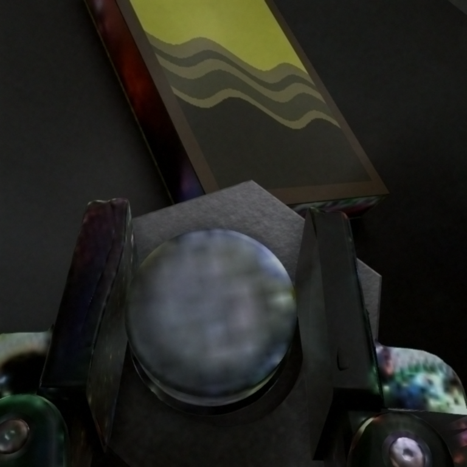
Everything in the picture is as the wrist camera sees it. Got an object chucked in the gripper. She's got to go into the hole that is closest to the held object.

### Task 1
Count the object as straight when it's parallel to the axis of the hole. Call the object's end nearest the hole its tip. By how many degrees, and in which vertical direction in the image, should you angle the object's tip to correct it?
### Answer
2° up

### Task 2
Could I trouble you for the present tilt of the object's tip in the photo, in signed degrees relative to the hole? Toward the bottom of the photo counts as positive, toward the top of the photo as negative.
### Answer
+2°

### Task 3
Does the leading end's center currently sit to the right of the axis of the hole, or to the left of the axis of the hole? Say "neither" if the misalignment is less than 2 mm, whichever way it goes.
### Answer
Left

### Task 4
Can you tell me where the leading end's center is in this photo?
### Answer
(211, 331)

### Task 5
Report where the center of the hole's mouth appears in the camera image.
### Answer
(225, 333)

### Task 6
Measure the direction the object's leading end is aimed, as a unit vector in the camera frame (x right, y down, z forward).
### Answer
[-0.03, 0.39, 0.92]

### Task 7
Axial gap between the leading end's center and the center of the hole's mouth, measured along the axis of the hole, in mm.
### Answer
Can't tell exactly from nearly end-on: roughly 0 to 5 mm. A look from the side would settle it.

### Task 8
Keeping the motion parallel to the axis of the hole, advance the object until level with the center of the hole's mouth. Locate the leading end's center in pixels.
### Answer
(211, 333)

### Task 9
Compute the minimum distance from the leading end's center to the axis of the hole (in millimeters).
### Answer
2.9 mm
